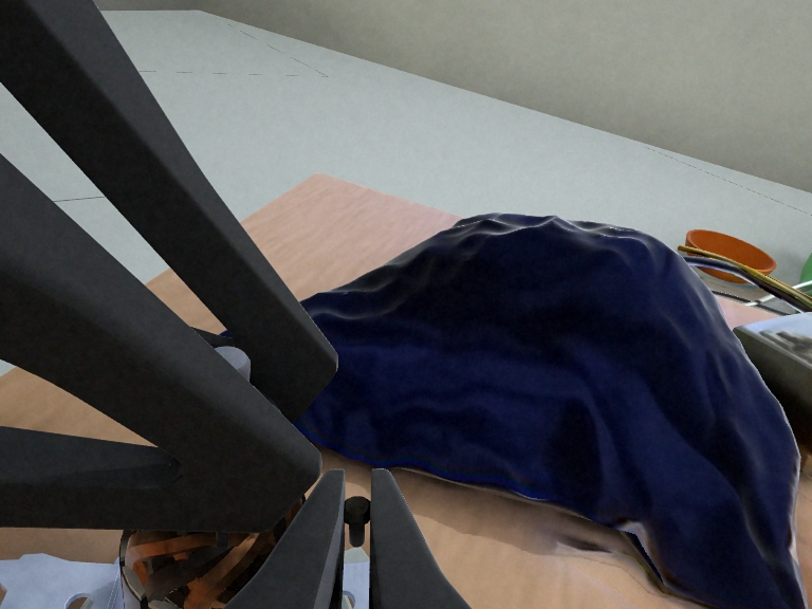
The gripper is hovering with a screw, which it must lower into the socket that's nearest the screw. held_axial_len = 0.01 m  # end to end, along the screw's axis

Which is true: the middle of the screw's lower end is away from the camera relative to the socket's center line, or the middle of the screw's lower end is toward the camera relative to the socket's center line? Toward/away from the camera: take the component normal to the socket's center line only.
Away
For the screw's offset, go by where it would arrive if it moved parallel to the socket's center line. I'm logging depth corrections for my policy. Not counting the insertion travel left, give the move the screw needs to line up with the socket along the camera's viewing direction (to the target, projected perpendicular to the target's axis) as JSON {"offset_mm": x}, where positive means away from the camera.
{"offset_mm": -2}
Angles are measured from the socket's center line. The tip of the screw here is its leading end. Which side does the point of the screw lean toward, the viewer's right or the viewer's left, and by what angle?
The viewer's right, 8°
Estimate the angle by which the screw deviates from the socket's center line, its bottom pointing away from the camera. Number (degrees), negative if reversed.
2
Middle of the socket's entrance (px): [343, 601]
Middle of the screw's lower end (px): [357, 542]
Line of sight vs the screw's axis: 35°
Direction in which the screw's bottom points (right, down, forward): [-0.04, 0.84, 0.54]
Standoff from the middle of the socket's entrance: 15 mm
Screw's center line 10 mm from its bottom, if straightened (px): [365, 505]
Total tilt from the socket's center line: 8°
